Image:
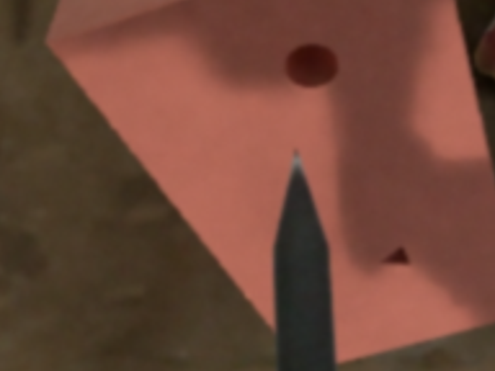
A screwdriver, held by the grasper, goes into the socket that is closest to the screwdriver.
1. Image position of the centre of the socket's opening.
(311, 66)

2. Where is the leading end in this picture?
(295, 146)

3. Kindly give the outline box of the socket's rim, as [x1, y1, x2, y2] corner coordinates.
[284, 44, 338, 87]

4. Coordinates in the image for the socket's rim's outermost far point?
(313, 88)

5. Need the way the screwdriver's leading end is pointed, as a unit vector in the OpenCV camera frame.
[-0.09, -0.92, 0.38]

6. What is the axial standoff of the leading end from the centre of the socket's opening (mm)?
15.5 mm

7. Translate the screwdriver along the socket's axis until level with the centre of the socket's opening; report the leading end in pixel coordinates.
(290, 63)

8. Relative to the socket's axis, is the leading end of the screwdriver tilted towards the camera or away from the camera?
towards

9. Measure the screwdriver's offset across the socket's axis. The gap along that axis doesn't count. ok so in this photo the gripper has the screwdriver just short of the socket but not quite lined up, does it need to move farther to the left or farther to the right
farther to the right

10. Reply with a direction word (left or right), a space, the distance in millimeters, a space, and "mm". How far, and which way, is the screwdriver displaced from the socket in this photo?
left 2.7 mm
